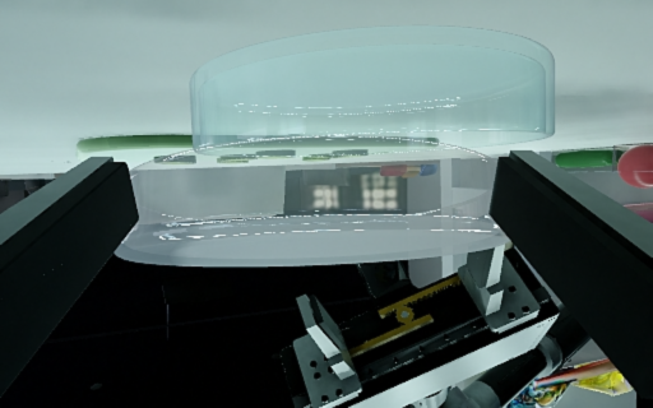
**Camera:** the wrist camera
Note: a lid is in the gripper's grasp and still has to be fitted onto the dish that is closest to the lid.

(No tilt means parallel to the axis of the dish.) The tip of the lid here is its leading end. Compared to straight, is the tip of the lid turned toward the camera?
No
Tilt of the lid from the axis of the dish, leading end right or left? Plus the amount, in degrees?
Left, 1°
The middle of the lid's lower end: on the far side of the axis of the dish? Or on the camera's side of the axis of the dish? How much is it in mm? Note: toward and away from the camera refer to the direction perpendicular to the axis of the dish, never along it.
Can't tell exactly from this view: somewhere between 16 mm to the camera's side and 3 mm to the far side. I'd look again from closer, or from another side.
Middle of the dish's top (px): (366, 148)
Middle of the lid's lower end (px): (314, 197)
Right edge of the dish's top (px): (536, 140)
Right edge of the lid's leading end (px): (495, 188)
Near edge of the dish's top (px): (383, 132)
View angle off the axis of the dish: 87°
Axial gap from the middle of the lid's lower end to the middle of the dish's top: 14 mm
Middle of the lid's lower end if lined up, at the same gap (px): (368, 195)
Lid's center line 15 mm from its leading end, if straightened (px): (316, 247)
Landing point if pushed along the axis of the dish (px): (312, 150)
